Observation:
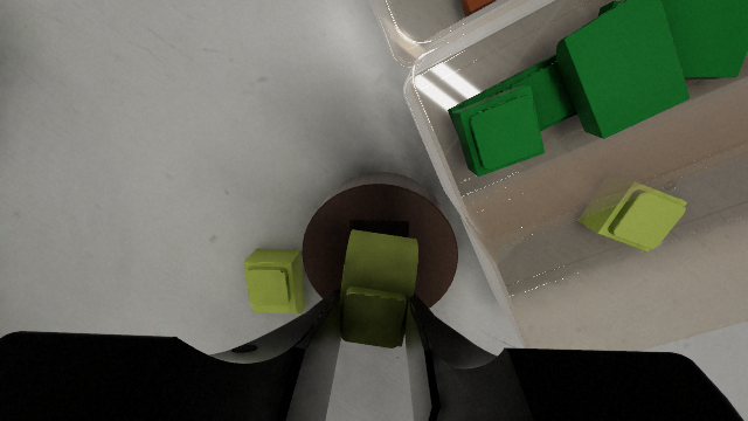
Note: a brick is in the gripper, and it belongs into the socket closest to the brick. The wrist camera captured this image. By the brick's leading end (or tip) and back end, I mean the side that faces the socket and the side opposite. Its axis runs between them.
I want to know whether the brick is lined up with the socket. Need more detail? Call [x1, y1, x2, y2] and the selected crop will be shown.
[290, 200, 450, 360]
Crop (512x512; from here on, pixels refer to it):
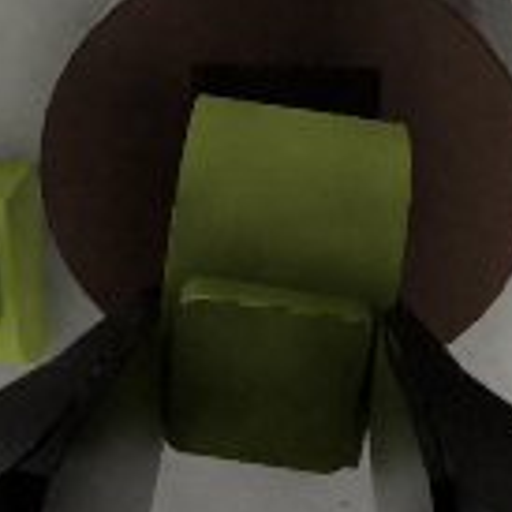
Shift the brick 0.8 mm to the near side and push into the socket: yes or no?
No. That move goes the wrong way. Roll the brick 7 deg counterclockwise, as seen from its back end. Move the brick 0.8 mm to the far side. Then push it straight in.
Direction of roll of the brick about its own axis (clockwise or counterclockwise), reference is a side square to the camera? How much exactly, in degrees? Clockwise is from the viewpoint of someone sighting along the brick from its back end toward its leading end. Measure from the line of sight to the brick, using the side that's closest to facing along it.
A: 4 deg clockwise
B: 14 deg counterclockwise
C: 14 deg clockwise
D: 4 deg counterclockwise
A
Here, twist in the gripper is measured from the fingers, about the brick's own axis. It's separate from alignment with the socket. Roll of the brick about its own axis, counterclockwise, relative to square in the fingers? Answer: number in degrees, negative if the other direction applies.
-8
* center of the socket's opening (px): [284, 192]
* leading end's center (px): [280, 246]
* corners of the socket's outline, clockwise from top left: [190, 62], [382, 67], [370, 311], [196, 303]
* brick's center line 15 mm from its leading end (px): [275, 301]
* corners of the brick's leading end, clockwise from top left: [197, 93], [407, 124], [354, 384], [165, 355]
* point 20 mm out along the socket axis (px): [277, 255]
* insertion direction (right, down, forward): [0.07, -0.33, 0.94]
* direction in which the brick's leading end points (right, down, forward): [0.05, -0.31, 0.95]
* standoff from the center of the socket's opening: 18.6 mm
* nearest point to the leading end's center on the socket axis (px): [278, 250]
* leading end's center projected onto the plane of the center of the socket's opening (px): [285, 188]
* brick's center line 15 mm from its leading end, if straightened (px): [274, 303]
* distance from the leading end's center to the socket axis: 0.8 mm
